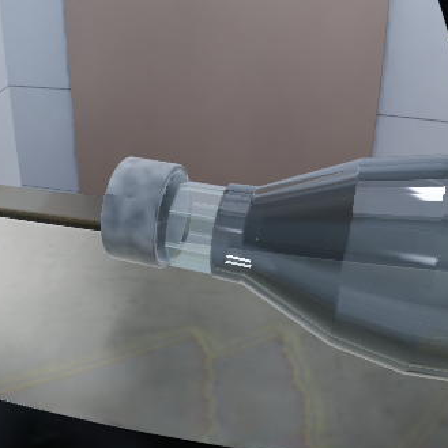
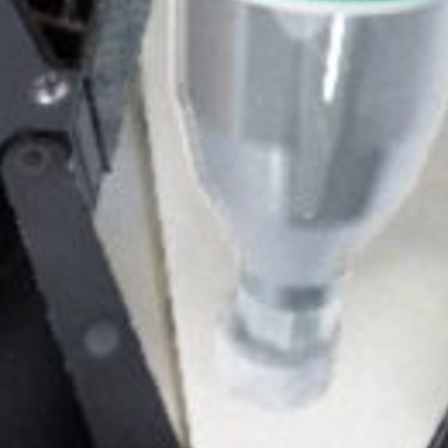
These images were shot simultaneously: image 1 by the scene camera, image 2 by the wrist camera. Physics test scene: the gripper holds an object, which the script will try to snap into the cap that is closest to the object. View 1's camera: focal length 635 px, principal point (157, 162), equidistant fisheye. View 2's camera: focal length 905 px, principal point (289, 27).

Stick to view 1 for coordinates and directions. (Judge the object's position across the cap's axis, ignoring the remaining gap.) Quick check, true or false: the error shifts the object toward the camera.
True
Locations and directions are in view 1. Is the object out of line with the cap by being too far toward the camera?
Yes
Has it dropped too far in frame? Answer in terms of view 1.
Yes
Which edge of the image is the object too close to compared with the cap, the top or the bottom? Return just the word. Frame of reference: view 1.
bottom
